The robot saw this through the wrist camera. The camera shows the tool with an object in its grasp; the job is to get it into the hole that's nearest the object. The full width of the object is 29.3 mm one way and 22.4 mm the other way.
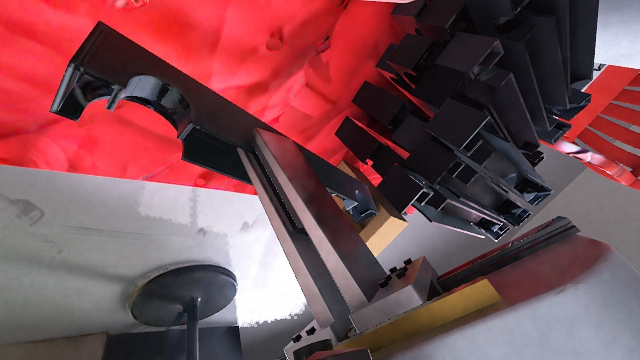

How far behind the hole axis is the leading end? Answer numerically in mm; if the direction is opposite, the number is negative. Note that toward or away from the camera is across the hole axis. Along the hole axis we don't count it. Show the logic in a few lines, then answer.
Leading end at (362, 204), hole at (356, 213)
Gap along the axis ≈ 3.0 mm
Pushed straight in, it lands at (364, 205)
Its miss has a component of 5.1 px toward the viewer
Scale that way ≈ 0.83 px/mm
Offset = 5.1 / 0.83 = 6.1 mm
Answer: -6.1

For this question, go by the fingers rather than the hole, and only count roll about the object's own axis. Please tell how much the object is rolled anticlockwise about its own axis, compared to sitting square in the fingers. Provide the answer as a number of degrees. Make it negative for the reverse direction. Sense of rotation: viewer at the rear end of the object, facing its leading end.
-6

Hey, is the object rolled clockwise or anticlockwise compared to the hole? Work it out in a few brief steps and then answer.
Across its leading end, its midline runs from (353, 210) to (372, 199)
Matched to the hole, that would run from (354, 213) to (371, 196)
So it's rolled about 17° clockwise
Answer: clockwise

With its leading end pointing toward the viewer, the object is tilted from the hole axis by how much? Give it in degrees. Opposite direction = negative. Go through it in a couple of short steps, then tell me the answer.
If it were straight, the object would be seen about 40° from end-on
It's seen about 33° from end-on
Its rear end leans 40 - 33 = 7° toward the viewer, so its leading end points away from the viewer
Answer: -7

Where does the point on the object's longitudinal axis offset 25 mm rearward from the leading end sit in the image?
(348, 197)

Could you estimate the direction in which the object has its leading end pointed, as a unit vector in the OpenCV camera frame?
[0.63, 0.32, 0.71]

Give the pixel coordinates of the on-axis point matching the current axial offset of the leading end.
(354, 212)
